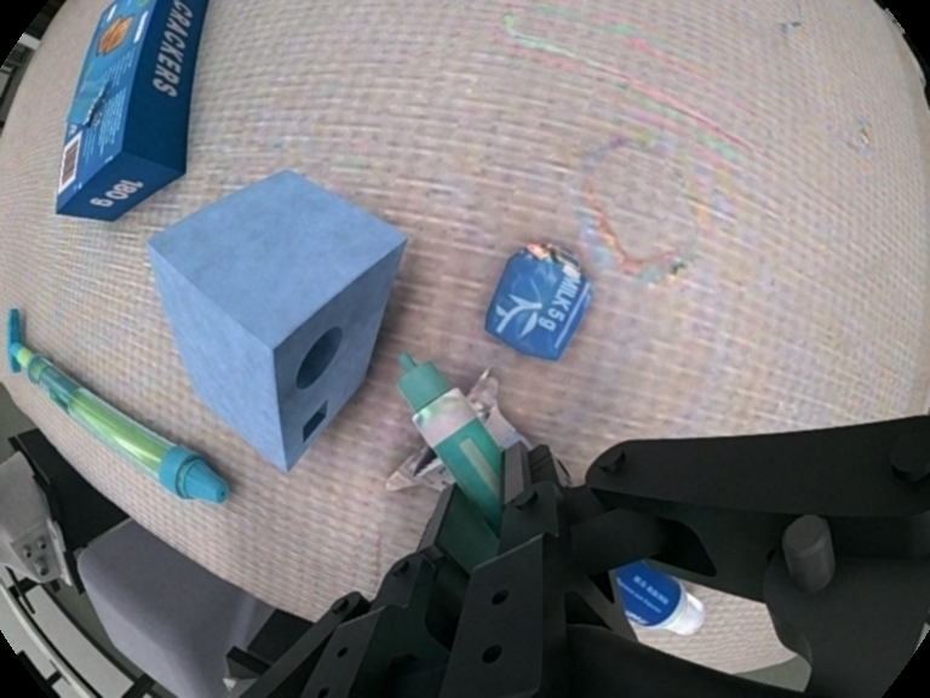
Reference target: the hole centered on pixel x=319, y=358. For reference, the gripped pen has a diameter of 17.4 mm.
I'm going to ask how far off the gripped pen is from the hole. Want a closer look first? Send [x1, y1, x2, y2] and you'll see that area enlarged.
[270, 170, 650, 550]
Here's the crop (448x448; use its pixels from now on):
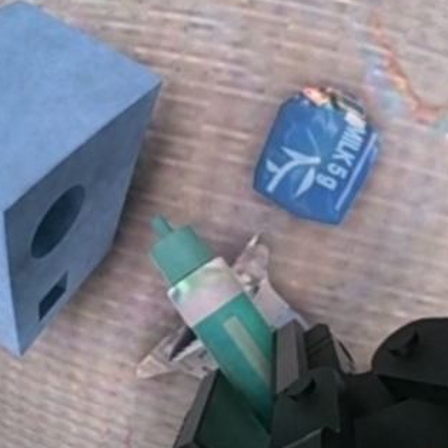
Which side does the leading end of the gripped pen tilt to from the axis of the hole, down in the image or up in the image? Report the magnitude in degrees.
23° up
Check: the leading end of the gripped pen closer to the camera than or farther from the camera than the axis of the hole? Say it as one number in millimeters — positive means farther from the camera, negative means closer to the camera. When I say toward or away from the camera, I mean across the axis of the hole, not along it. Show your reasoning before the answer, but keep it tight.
Leading end at (154, 216), hole at (58, 222)
Gap along the axis ≈ 18.0 mm
Pushed straight in, it lands at (101, 181)
Its miss has a component of 13.0 px farther from the camera
Scale that way ≈ 1.16 px/mm
Offset = 13.0 / 1.16 = 11.2 mm
=> +11.2
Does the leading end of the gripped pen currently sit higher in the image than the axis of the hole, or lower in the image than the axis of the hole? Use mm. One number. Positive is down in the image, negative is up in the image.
-15.2
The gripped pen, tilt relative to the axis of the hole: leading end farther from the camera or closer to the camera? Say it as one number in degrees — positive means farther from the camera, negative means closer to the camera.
+6
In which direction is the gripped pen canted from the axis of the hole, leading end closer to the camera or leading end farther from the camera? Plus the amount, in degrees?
6° farther
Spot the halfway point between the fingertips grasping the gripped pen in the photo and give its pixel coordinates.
(271, 385)
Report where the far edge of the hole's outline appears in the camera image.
(70, 227)
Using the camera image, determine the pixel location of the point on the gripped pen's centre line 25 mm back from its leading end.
(207, 293)
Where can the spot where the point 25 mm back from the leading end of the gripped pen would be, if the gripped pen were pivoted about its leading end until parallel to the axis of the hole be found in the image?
(233, 267)
